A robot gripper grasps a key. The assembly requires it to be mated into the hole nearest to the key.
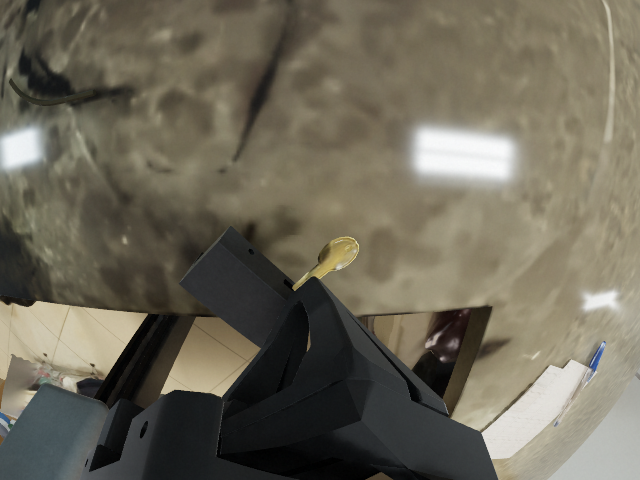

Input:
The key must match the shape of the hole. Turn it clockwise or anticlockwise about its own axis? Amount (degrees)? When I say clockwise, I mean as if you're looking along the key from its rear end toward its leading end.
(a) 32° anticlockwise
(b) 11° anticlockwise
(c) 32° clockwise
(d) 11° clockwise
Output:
c

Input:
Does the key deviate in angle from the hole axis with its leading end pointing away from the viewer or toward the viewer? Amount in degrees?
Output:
toward, 9°

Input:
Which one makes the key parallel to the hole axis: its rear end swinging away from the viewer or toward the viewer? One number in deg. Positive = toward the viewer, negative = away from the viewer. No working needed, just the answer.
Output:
9

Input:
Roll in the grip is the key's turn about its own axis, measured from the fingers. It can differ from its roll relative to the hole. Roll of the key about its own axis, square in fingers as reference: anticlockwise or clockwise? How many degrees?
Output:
anticlockwise, 26°

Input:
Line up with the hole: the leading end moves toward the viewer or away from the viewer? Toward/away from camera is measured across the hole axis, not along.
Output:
away

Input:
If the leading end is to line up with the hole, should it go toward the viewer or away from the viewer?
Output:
away

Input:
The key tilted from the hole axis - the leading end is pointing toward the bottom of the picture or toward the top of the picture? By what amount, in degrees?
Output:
down, 6°

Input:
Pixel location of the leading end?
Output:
(296, 290)

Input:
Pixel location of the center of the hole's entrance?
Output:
(295, 290)

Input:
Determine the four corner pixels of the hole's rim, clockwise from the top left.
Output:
(284, 278), (307, 297), (306, 302), (282, 282)

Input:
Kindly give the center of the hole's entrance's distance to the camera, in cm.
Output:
14.3 cm

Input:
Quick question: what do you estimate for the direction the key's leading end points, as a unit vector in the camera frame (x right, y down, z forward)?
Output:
[-0.71, 0.65, 0.27]

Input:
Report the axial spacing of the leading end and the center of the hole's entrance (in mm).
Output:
4 mm

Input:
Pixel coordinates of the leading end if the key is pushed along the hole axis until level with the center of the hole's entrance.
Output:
(290, 294)

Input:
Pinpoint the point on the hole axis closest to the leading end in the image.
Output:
(301, 286)

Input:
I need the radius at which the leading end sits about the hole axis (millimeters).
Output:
5 mm
